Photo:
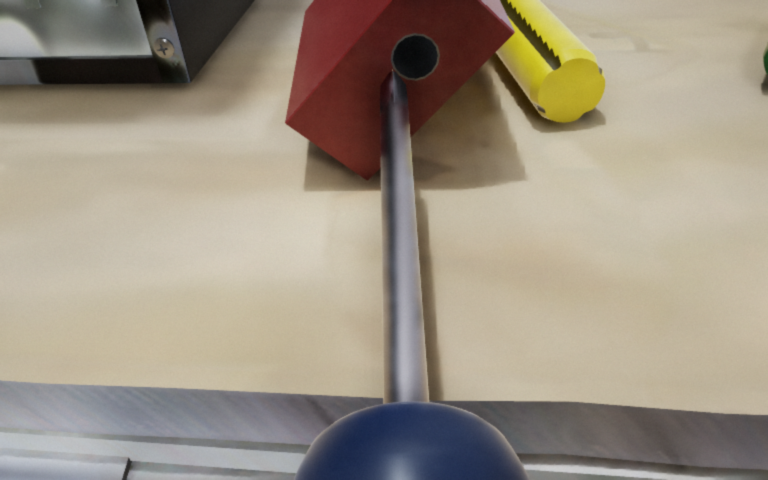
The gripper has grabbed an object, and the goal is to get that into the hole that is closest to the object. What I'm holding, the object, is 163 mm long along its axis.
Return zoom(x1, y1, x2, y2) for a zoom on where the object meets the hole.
zoom(320, 10, 470, 160)
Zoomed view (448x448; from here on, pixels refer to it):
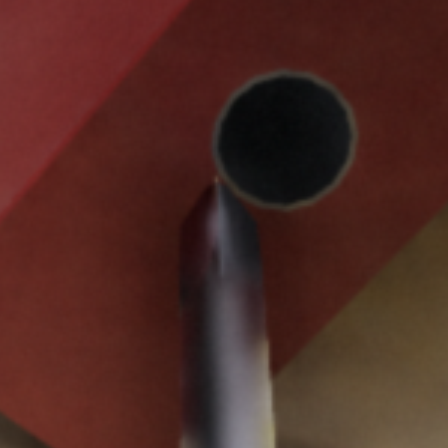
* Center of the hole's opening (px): (285, 141)
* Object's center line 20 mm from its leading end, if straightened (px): (231, 353)
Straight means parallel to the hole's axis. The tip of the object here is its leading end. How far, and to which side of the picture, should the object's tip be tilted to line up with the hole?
2° to the left
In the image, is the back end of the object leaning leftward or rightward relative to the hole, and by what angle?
Leftward, 2°
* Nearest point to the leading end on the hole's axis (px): (286, 148)
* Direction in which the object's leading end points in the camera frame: [-0.01, -0.68, 0.74]
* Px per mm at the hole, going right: 17.2
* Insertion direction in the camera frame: [-0.03, -0.62, 0.78]
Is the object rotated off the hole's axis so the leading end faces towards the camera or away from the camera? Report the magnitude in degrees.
Towards, 4°
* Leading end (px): (216, 185)
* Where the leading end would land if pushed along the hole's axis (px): (216, 178)
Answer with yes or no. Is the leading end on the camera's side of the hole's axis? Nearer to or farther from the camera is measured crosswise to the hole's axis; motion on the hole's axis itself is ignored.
No
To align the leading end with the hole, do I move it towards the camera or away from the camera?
Towards
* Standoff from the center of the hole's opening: 1 mm
